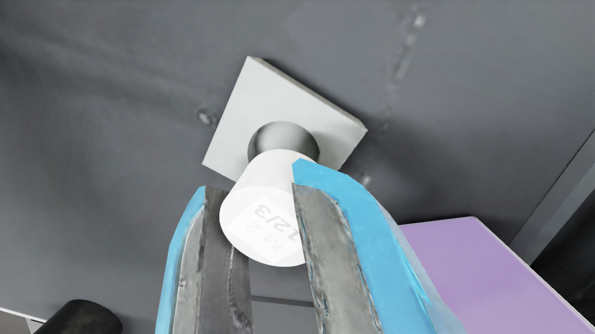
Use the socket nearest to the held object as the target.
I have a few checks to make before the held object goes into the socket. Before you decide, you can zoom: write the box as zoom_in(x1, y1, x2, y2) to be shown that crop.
zoom_in(210, 70, 410, 270)
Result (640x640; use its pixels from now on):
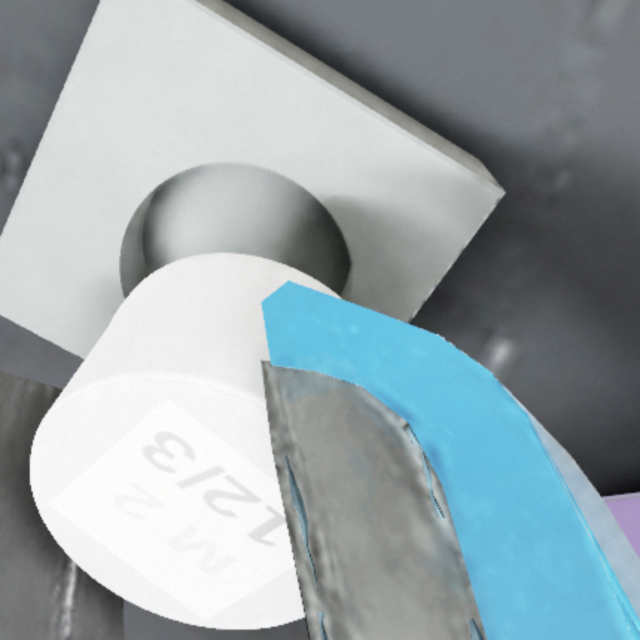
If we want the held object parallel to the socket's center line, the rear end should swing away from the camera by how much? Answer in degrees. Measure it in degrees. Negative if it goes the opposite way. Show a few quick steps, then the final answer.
If it were straight, the held object would be seen about 30° from end-on
It's seen about 38° from end-on
Its rear end leans 38 - 30 = 8° farther from the camera, so its leading end points closer to the camera
Answer: -8
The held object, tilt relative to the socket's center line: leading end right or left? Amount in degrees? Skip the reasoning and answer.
4° right
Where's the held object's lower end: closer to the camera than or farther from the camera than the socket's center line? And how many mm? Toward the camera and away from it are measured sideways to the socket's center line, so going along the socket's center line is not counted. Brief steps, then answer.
Leading end at [245, 380], socket at [234, 279]
Gap along the axis ≈ 32.4 mm
Pushed straight in, it lands at [268, 295]
Its miss has a component of 4.2 px farther from the camera
Scale that way ≈ 4.94 px/mm
Offset = 4.2 / 4.94 = 0.9 mm
Answer: 0.9 mm farther
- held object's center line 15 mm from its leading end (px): [217, 448]
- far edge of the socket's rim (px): [202, 376]
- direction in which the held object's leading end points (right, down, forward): [0.19, -0.50, 0.85]
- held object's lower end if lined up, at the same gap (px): [201, 360]
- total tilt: 9°
